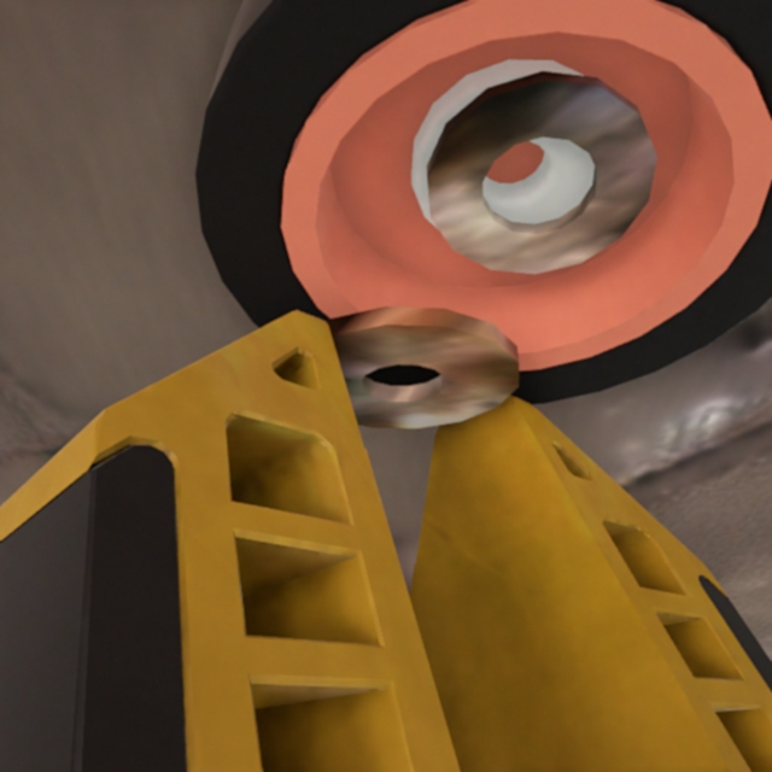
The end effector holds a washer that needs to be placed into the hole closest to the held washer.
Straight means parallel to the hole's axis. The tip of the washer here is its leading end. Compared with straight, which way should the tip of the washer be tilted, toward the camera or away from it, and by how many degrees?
Away from the camera, 14.5°
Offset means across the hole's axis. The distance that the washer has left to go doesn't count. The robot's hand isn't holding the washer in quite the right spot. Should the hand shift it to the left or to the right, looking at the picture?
It should shift it to the right.
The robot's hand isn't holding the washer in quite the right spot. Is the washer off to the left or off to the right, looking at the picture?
It's off to the left.
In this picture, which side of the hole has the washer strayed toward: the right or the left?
It has strayed toward the left.
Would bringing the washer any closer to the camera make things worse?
No
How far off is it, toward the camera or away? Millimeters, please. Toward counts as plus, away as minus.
-17 mm
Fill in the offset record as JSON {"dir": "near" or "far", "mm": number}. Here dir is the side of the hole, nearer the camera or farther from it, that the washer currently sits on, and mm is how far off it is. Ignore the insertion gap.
{"dir": "far", "mm": 17}
